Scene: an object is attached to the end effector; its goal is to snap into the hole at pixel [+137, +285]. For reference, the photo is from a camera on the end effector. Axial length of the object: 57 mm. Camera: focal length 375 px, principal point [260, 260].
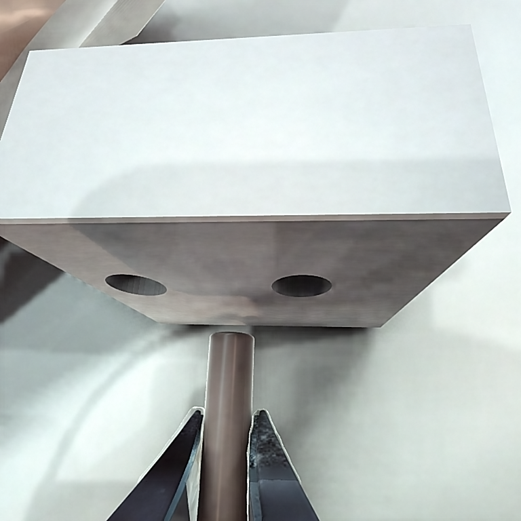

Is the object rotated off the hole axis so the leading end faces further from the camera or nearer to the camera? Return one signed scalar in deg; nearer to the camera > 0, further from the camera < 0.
0

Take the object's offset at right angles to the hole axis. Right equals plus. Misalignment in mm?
25.3 mm

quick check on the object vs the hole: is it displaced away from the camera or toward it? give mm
away from the camera, 10.5 mm

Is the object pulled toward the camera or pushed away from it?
pushed
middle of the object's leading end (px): [232, 336]
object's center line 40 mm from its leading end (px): [223, 506]
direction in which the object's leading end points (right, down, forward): [0.02, -0.94, 0.34]
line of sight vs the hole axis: 75 degrees
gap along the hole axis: 9.0 mm
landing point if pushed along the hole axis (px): [234, 303]
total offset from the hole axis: 27.4 mm
